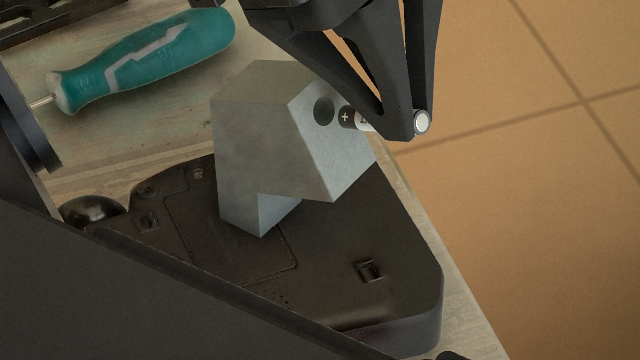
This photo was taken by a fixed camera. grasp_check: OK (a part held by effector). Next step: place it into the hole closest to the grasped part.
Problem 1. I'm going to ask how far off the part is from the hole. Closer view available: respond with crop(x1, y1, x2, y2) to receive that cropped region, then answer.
crop(290, 60, 390, 160)
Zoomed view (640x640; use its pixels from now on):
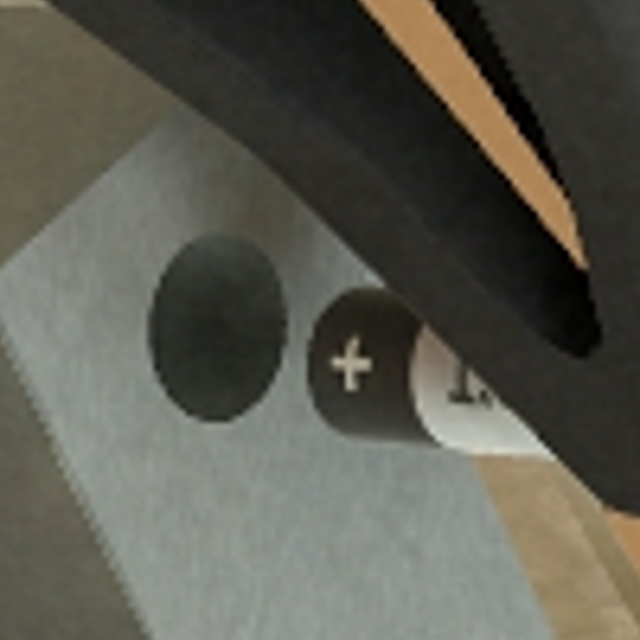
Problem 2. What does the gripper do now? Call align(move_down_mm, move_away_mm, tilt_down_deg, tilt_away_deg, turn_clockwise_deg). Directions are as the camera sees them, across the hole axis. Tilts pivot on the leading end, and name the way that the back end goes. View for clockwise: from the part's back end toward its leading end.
align(-1.6, -2.0, 0, -1, 0)
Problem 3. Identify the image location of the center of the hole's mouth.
(218,327)
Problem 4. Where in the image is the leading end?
(344,361)
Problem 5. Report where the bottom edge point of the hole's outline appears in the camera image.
(211,423)
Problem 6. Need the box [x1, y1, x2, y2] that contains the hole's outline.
[149, 232, 286, 422]
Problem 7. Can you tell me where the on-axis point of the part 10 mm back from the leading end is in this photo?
(454,369)
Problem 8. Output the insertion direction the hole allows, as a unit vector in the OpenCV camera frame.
[-0.69, -0.08, 0.72]
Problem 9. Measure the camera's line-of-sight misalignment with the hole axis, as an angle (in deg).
44
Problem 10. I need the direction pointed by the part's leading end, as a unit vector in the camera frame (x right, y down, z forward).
[-0.70, -0.08, 0.71]
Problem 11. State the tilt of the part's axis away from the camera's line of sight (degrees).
45
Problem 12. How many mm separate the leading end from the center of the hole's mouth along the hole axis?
10.0 mm
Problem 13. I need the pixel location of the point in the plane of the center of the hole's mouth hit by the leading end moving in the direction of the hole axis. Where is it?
(238,353)
